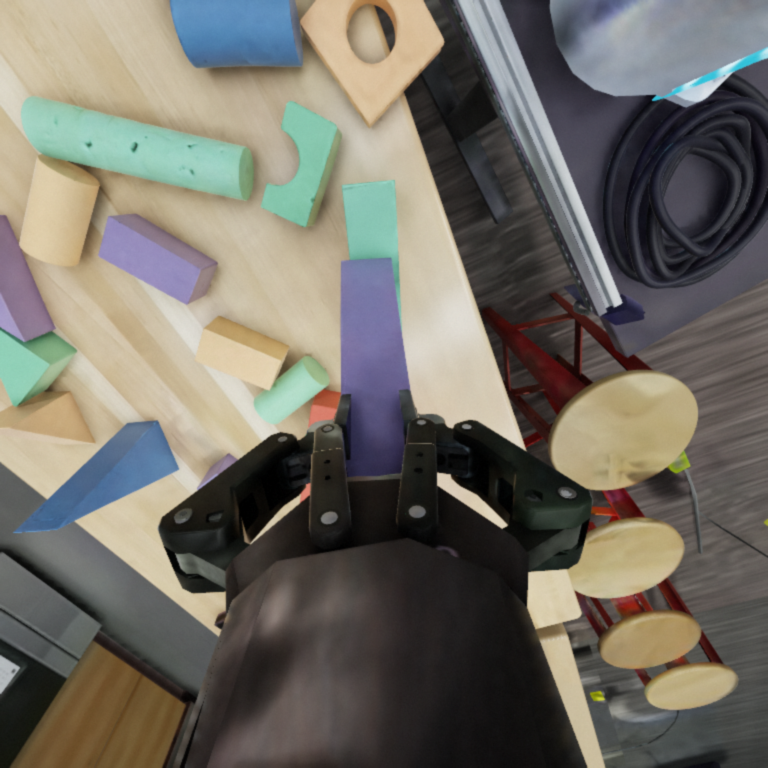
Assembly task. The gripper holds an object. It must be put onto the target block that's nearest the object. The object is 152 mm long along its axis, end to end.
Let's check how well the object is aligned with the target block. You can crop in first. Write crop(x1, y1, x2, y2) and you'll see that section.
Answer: crop(180, 130, 560, 510)
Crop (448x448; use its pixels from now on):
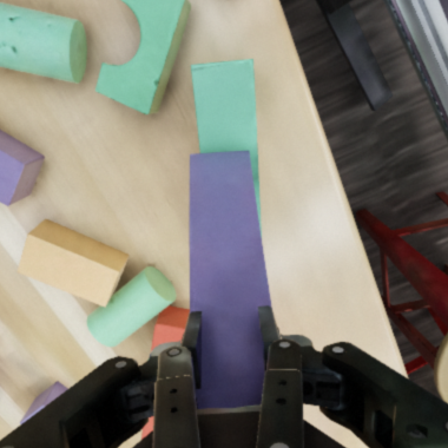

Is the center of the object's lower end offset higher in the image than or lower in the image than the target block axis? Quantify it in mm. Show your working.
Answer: Leading end at (223, 210), target block at (232, 192)
Gap along the axis ≈ 2.1 mm
Pushed straight on, it lands at (224, 209)
Its miss has a component of 16.8 px toward the bottom of the picture
Scale that way ≈ 1.49 px/mm
Offset = 16.8 / 1.49 = 11.3 mm
Final answer: Lower, 11.3 mm

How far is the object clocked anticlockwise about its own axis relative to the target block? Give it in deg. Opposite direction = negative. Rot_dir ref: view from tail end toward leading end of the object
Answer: -1
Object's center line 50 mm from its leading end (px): (222, 235)
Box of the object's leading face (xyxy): [189, 149, 254, 263]
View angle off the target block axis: 14°
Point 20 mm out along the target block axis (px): (232, 200)
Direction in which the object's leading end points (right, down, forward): [-0.02, -0.47, 0.88]
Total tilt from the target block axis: 0°
